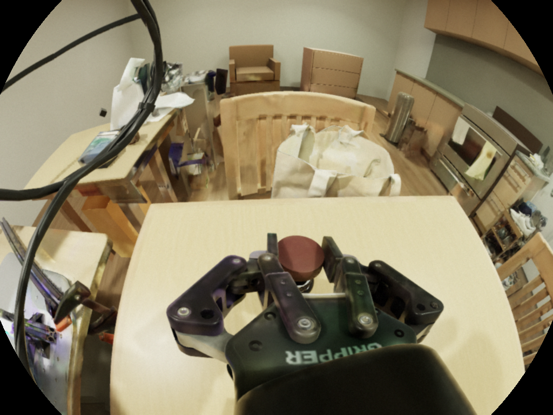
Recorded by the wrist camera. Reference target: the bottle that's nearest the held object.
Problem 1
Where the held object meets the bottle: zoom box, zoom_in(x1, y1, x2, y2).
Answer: zoom_in(230, 210, 330, 310)
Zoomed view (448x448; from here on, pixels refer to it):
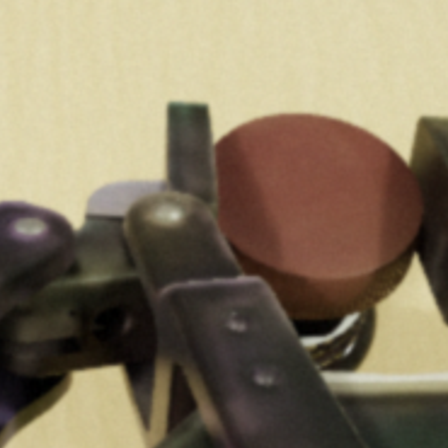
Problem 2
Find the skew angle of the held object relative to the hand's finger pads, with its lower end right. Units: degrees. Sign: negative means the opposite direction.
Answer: 0
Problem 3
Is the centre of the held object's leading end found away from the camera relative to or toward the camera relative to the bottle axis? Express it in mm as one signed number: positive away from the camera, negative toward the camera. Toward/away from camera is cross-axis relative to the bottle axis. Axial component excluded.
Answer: -7.8
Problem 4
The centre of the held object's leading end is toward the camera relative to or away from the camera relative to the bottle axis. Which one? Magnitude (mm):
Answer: toward, 7.8 mm
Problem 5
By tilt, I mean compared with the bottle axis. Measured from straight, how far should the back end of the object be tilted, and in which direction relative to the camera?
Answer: 14°, toward the camera
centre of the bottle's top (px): x=292, y=272
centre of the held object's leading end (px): x=303, y=228
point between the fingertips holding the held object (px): x=304, y=155
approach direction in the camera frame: [-0.04, 0.67, 0.74]
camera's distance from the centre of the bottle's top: 20.7 cm
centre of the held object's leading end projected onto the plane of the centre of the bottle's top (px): x=282, y=303
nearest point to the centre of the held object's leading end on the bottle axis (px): x=314, y=193
